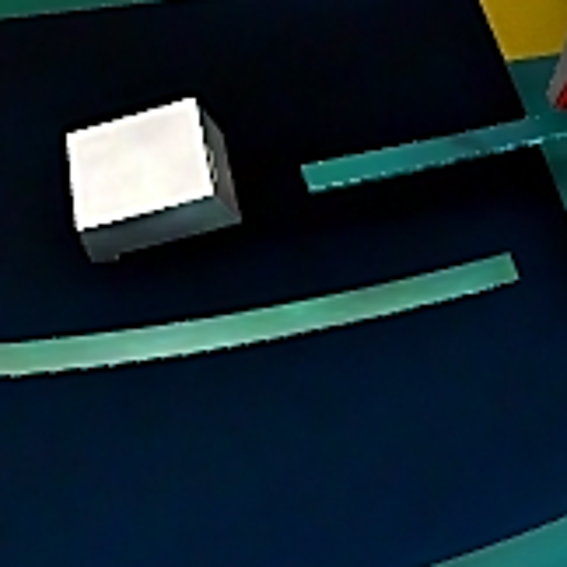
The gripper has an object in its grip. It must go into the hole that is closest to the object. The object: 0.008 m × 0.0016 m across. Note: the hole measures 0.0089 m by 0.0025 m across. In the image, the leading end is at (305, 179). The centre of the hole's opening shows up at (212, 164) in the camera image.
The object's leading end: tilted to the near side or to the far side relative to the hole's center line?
Near side
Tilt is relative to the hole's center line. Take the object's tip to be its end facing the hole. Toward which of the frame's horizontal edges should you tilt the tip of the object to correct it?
Toward the bottom edge
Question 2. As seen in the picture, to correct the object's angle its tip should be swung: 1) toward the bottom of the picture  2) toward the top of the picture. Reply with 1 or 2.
1
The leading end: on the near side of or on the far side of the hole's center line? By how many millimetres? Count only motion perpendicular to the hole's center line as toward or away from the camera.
Can't tell exactly from this view: somewhere between 8.0 mm to the near side and 8.0 mm to the far side. A closer look or another angle would help.
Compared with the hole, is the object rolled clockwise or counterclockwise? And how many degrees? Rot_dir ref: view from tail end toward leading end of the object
Can't tell exactly from this view: probably between 52° clockwise and 5° clockwise. I'd look again from closer, or from another side.
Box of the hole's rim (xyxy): [207, 144, 217, 183]
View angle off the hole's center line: 78°
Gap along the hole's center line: 18.8 mm
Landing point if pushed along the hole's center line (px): (228, 201)
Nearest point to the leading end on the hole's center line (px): (290, 141)
